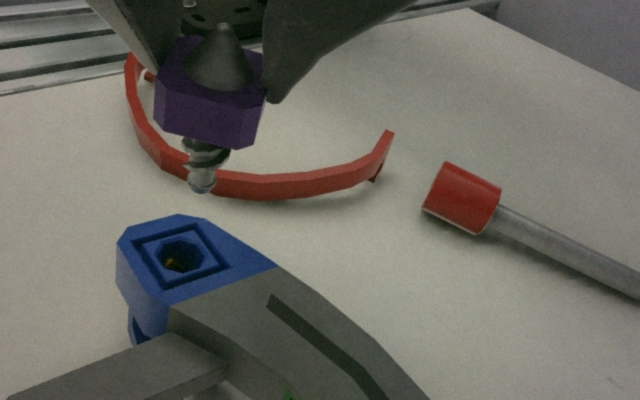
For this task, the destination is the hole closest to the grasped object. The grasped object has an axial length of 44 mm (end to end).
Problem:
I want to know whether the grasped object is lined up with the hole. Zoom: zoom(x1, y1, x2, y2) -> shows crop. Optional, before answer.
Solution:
zoom(10, 80, 280, 350)
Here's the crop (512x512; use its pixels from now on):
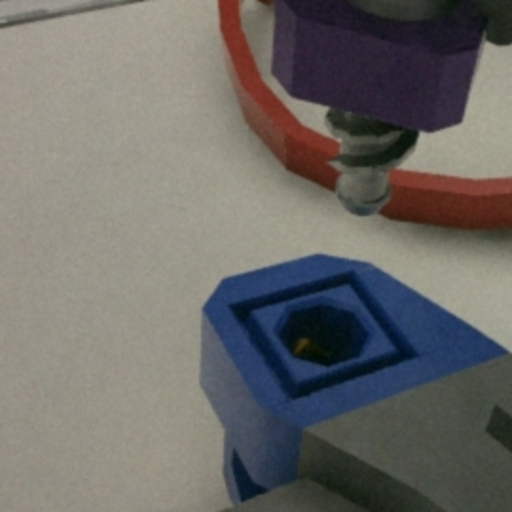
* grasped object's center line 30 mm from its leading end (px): (390, 11)
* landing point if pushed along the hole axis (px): (341, 346)
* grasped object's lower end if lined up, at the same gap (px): (343, 187)
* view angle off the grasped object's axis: 45°
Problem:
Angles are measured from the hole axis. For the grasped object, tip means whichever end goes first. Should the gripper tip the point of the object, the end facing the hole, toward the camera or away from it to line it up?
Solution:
Toward the camera
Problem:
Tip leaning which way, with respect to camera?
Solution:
Away from the camera.
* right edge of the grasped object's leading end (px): (385, 206)
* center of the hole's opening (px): (324, 330)
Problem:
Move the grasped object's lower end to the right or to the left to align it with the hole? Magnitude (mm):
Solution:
left, 2.6 mm
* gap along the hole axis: 26.1 mm
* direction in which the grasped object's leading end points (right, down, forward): [-0.25, 0.68, 0.69]
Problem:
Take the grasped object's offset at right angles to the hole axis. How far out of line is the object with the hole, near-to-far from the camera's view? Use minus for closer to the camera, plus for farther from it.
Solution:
-2.8 mm
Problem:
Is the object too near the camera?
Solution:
Yes
